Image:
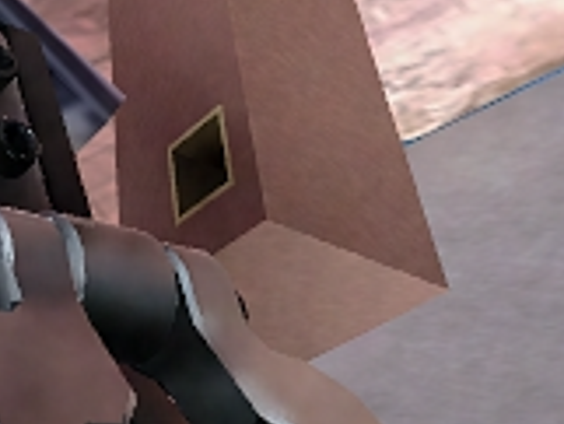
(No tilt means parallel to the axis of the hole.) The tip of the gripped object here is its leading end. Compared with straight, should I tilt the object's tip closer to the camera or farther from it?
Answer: Farther from the camera.
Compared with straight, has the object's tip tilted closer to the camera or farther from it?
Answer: Closer to the camera.
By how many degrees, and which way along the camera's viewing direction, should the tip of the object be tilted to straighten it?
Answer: 22° away from the camera
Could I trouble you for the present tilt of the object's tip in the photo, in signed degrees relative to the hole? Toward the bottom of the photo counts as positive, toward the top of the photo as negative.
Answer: +23°
